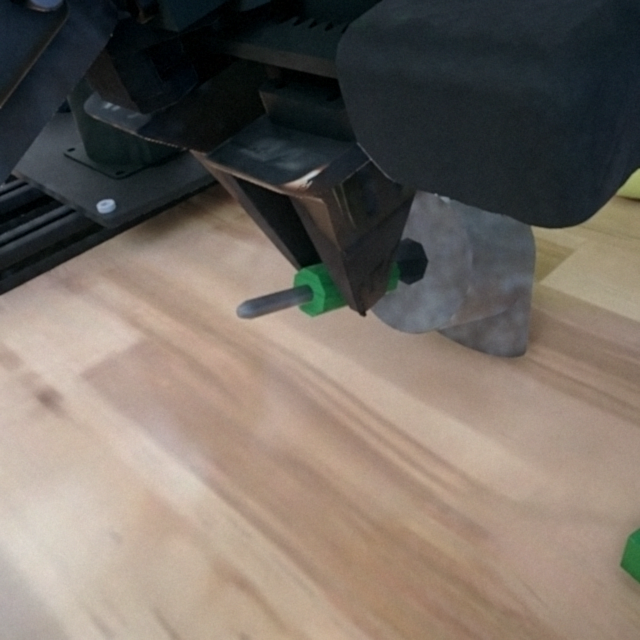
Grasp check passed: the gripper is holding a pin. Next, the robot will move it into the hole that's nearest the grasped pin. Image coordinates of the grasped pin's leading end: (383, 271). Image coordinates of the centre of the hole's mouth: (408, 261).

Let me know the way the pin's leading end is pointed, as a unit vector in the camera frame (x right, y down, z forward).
[0.73, -0.24, 0.64]
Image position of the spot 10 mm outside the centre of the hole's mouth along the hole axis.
(389, 263)
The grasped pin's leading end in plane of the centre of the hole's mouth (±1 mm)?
No
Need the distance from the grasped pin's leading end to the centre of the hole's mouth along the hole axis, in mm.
18.2
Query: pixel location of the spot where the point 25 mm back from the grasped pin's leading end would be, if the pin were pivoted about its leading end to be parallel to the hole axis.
(328, 278)
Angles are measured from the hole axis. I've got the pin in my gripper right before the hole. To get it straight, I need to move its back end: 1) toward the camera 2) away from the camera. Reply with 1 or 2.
1
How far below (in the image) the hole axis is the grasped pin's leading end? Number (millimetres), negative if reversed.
2.2
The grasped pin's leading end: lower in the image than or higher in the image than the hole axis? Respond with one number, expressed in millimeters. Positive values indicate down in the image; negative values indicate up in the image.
2.2
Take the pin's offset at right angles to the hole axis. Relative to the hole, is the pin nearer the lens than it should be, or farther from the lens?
Nearer
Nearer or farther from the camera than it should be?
nearer
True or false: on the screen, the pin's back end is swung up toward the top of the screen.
False
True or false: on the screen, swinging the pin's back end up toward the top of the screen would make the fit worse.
False
